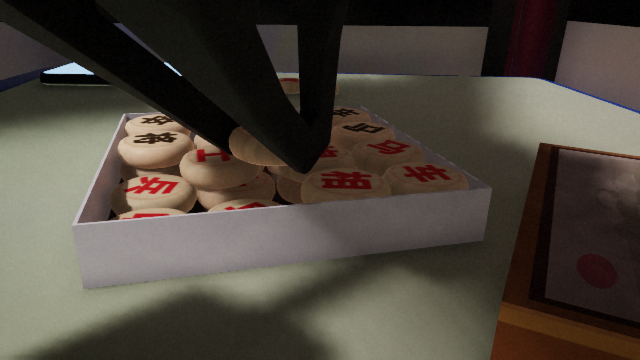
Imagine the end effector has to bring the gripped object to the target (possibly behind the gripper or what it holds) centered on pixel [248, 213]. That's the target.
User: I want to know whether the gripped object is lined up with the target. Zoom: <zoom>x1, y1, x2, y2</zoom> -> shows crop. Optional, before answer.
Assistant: <zoom>140, 110, 350, 320</zoom>
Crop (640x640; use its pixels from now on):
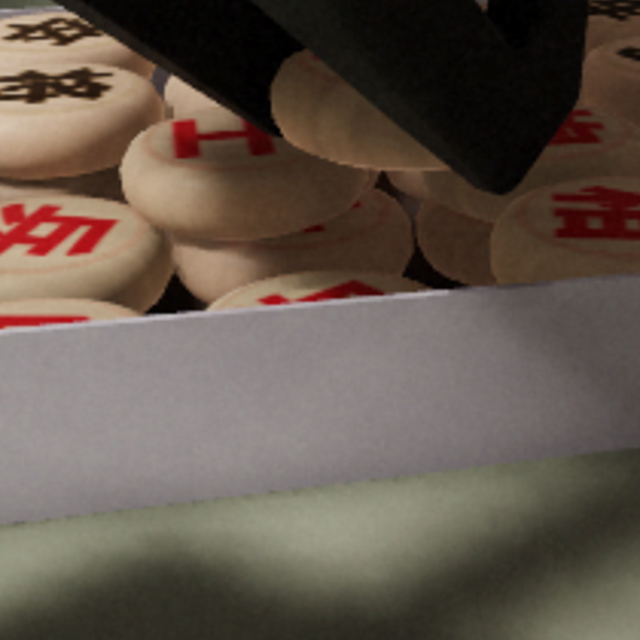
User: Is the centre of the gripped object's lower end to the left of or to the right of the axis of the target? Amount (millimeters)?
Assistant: right, 8 mm
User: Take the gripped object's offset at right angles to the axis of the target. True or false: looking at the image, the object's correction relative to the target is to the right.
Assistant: False
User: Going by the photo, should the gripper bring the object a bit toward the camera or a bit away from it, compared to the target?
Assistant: A bit toward the camera, 12 mm.
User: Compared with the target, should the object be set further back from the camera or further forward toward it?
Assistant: Further forward
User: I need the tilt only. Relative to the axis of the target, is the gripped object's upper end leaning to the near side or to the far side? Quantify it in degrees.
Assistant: far side, 1°
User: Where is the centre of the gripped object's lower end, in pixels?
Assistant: (408, 137)
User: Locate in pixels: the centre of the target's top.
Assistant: (329, 314)
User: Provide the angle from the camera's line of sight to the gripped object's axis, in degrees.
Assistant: 73°
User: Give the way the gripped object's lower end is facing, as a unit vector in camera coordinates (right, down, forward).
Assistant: [-0.04, 0.94, 0.34]
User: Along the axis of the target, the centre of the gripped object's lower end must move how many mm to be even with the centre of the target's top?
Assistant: 13 mm
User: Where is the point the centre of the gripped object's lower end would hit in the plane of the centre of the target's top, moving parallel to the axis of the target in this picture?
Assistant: (410, 260)
